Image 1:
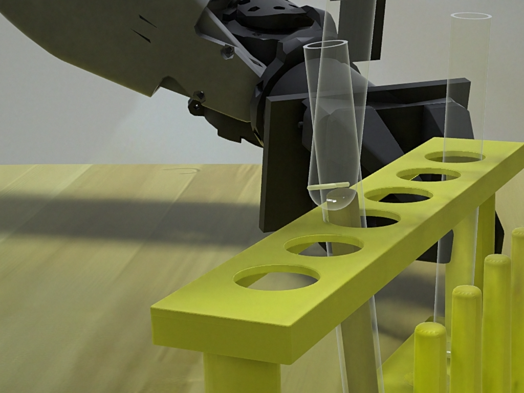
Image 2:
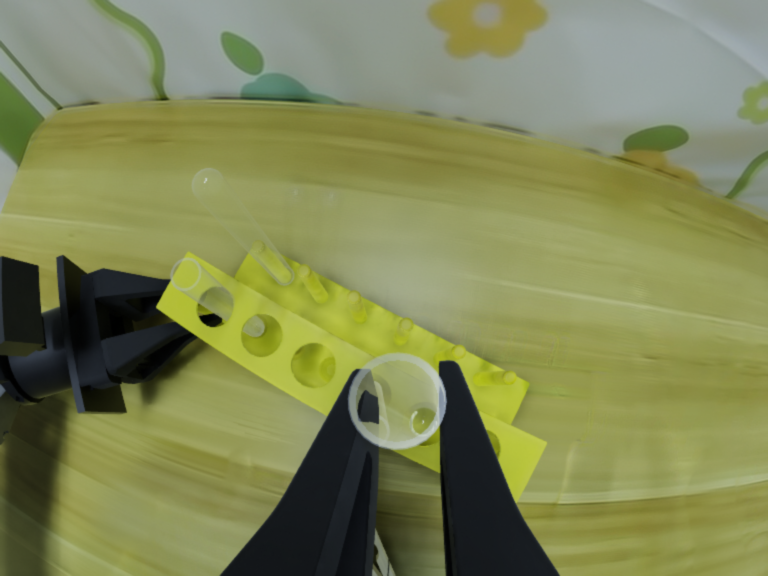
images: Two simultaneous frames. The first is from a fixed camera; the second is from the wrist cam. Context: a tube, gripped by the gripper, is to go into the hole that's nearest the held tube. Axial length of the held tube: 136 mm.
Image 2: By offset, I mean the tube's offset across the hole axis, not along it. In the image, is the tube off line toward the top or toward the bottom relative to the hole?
Toward the top

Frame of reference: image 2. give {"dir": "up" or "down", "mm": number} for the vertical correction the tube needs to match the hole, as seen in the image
{"dir": "down", "mm": 2.0}

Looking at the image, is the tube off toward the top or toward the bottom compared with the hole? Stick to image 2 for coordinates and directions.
It's off toward the top of the image.

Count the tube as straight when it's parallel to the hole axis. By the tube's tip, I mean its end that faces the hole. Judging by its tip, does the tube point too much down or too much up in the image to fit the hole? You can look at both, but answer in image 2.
down

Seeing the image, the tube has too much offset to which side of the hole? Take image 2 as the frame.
The left

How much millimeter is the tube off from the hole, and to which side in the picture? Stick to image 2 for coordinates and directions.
1.7 mm to the left

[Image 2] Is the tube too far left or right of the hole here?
left

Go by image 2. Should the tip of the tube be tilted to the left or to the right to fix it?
The tip should be tilted to the left.
